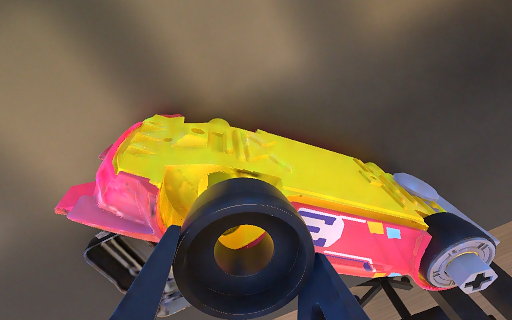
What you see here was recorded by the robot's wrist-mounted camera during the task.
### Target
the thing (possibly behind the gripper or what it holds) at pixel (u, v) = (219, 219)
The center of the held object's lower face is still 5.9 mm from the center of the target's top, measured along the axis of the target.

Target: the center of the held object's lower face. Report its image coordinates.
(241, 227)
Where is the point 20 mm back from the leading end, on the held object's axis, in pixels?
(245, 260)
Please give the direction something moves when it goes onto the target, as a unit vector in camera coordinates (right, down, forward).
[-0.14, -0.46, 0.88]
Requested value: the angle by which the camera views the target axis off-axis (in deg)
40°
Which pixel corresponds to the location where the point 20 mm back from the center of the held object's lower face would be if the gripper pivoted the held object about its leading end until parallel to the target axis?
(246, 267)
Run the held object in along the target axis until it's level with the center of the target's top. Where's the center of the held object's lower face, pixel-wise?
(239, 217)
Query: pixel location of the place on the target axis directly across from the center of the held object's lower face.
(219, 229)
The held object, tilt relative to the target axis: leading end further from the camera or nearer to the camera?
further
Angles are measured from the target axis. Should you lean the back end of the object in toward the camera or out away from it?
away
